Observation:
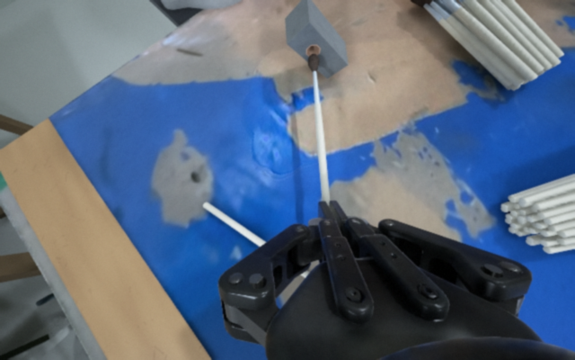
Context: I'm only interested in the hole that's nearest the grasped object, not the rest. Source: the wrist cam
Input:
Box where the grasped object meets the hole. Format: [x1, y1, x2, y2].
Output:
[260, 10, 360, 110]
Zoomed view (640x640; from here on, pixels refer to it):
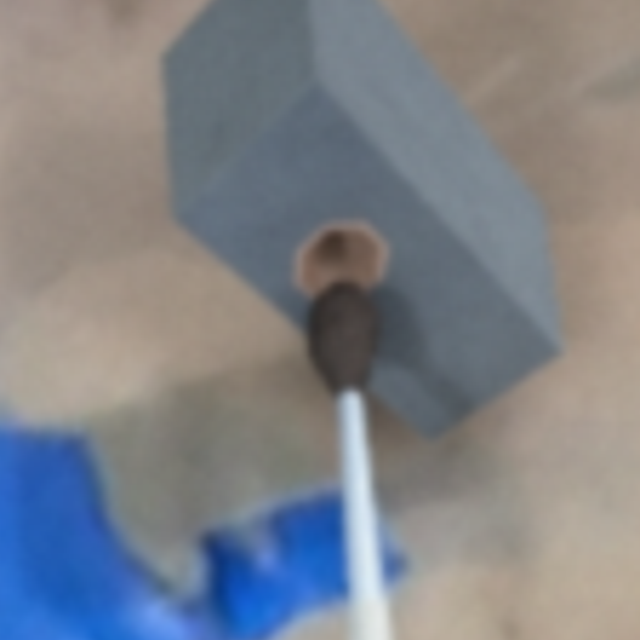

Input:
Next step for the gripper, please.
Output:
Move the grasped object 1 mm right and 4 mm toward the camera. Then guide it straight in.

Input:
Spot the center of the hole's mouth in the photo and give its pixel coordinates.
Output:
(340, 264)

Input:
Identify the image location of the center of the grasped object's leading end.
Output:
(340, 296)

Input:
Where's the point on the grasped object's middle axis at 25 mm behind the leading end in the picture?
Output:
(351, 426)

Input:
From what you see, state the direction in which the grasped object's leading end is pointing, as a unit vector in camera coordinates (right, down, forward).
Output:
[-0.05, -0.98, 0.21]

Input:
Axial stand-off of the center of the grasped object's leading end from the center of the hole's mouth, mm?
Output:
2 mm
